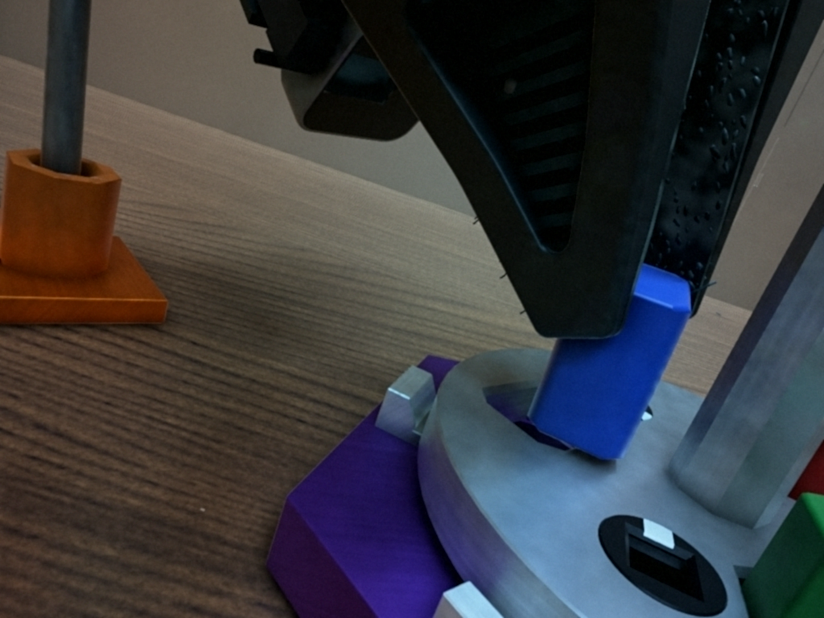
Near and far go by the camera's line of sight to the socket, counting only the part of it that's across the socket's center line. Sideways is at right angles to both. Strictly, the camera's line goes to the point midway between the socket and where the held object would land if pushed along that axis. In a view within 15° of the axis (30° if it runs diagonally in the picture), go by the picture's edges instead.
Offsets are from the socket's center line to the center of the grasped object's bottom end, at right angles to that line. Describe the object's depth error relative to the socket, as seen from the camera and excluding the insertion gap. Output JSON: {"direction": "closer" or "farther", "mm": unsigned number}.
{"direction": "closer", "mm": 3.1}

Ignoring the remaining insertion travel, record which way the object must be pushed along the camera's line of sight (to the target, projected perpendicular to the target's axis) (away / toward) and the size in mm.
Away, 3.1 mm

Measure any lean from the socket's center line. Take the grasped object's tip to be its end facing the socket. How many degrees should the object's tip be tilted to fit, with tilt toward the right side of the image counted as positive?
-2°

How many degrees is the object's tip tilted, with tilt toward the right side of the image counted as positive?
2°

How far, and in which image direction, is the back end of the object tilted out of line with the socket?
2° to the left

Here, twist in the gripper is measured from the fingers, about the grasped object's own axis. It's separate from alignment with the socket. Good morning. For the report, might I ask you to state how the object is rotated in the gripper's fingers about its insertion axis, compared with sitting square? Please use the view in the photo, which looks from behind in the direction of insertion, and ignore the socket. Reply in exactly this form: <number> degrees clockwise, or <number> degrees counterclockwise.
24 degrees counterclockwise

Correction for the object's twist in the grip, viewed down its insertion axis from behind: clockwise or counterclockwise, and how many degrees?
Clockwise 24°

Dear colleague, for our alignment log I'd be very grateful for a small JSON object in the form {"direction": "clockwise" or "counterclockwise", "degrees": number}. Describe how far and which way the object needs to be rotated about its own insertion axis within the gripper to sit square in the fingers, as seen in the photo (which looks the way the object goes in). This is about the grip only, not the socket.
{"direction": "clockwise", "degrees": 24}

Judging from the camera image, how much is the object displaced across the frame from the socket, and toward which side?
5.9 mm toward the right

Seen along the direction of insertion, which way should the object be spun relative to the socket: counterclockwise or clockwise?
It should be spun clockwise.

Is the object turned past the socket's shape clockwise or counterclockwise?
counterclockwise

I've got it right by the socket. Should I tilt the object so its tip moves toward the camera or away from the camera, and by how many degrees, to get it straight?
Tip toward the camera, 3°
